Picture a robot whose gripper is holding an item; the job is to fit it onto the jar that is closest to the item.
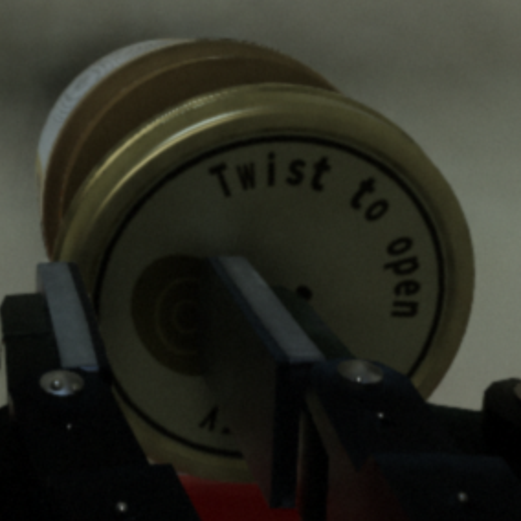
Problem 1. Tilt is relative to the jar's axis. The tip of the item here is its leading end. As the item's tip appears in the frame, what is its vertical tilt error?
Tip tilted up

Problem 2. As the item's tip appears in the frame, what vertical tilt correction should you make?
Tip tilted down

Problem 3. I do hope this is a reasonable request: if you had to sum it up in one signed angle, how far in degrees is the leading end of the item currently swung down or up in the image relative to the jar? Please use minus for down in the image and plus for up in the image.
+12°

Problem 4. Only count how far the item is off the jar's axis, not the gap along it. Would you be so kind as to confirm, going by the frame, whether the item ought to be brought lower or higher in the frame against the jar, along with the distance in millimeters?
Higher, 6.5 mm

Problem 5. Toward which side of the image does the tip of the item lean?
Left

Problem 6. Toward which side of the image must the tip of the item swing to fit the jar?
Right
